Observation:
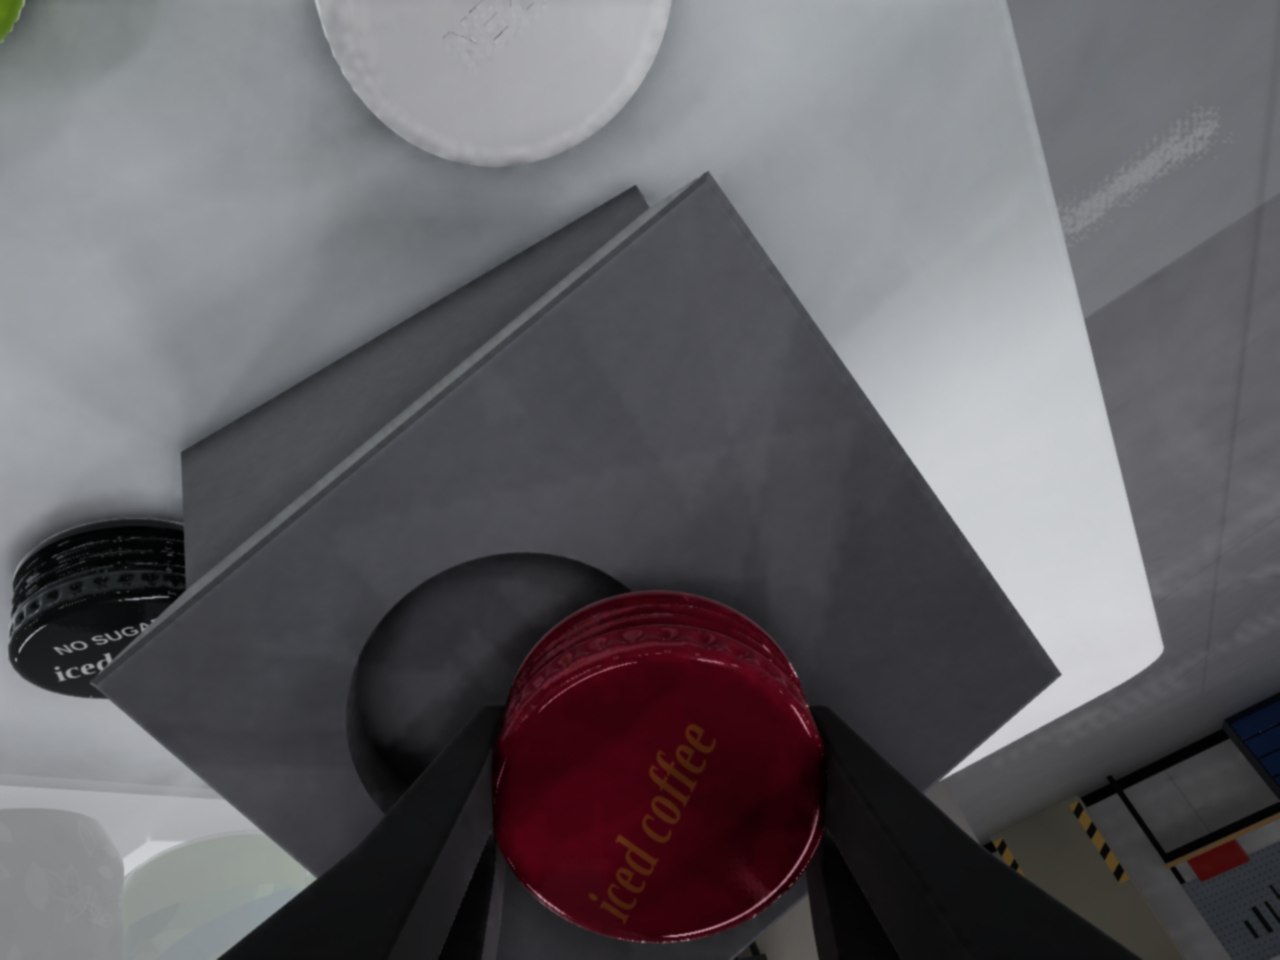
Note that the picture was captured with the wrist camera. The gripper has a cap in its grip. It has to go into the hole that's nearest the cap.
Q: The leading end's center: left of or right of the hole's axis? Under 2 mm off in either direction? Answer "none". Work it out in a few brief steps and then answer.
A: Leading end at [655, 724], hole at [519, 712]
Gap along the axis ≈ 5.2 mm
Pushed straight in, it lands at [647, 706]
Its miss has a component of 124.8 px right
Scale that way ≈ 7.58 px/mm
Offset = 124.8 / 7.58 = 16.5 mm
So: right
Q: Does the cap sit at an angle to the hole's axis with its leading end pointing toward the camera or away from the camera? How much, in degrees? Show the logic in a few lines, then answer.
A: If it were straight, the cap would be seen about 30° from end-on
It's seen about 31° from end-on
Its back end leans 31 - 30 = 1° away from the camera, so its leading end points toward the camera
So: toward, 1 degree
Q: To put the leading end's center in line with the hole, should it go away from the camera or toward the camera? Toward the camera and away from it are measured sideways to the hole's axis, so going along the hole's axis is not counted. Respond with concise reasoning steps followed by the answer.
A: Leading end at [655, 724], hole at [519, 712]
Gap along the axis ≈ 5.2 mm
Pushed straight in, it lands at [647, 706]
Its miss has a component of 34.3 px away from the camera
Scale that way ≈ 6.88 px/mm
Offset = 34.3 / 6.88 = 5.0 mm
So: toward
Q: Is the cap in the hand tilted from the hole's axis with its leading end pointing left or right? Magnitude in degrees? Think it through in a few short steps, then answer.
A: Leading end at [655, 724]
10 mm back along its center line: [658, 769]
If it were straight, that would be at [673, 763]
The difference has a component of 16.4 px left
At about 8.5 px/mm, that's 16.4 / 8.5 = 1.9 mm
Its back end leans asin(1.9 / 10) = 11° that way, so its leading end points right
So: right, 11 degrees
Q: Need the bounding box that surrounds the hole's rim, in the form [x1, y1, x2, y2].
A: [345, 552, 678, 861]
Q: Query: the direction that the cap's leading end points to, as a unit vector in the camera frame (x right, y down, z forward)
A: [-0.01, -0.25, 0.97]
